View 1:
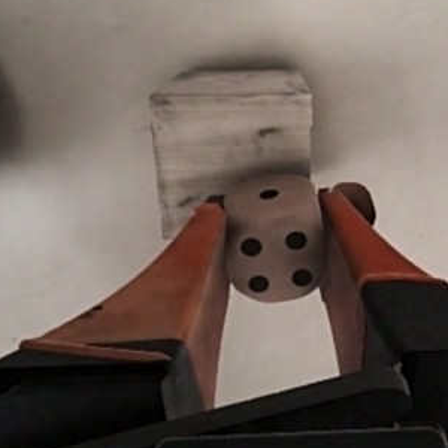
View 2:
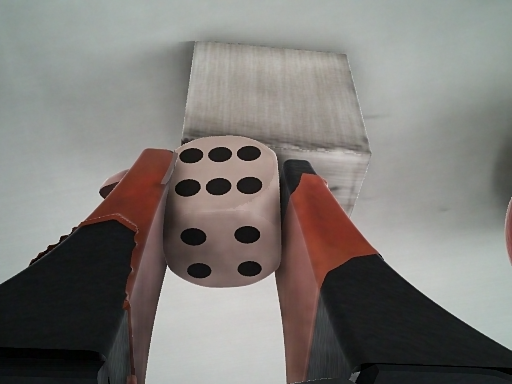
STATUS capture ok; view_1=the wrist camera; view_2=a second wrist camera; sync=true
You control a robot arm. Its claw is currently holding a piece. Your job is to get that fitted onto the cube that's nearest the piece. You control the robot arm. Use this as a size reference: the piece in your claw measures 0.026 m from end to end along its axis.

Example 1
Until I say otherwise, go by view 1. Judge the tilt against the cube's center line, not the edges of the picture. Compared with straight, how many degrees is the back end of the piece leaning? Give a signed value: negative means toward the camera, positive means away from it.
+2°

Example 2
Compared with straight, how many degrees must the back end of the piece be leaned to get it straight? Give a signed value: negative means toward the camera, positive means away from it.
-2°

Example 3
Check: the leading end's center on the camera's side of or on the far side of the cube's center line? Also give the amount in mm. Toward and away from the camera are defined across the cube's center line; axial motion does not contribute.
13.1 mm to the far side

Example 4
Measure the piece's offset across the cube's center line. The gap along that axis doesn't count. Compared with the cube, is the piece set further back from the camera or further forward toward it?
Further back

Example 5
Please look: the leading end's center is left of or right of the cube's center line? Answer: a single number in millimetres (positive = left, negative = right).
-13.5

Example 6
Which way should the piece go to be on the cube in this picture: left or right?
left

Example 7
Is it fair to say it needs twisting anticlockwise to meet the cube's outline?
No

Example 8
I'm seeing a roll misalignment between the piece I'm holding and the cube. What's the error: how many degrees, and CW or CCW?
8° CCW

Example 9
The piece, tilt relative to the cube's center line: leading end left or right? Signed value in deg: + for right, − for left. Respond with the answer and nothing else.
0
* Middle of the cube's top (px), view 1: (233, 170)
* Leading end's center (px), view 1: (274, 211)
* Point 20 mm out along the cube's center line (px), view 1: (228, 199)
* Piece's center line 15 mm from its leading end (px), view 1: (276, 238)
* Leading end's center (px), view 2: (225, 175)
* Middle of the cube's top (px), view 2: (267, 212)
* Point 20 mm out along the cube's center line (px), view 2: (269, 271)
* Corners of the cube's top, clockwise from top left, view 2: (180, 140), (374, 154), (334, 269), (179, 260)
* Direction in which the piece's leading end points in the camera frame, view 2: [-0.02, -0.68, 0.73]
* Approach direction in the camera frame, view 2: [-0.01, -0.71, 0.70]
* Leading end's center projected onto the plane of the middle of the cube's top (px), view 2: (225, 173)
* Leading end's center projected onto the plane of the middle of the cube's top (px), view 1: (274, 210)
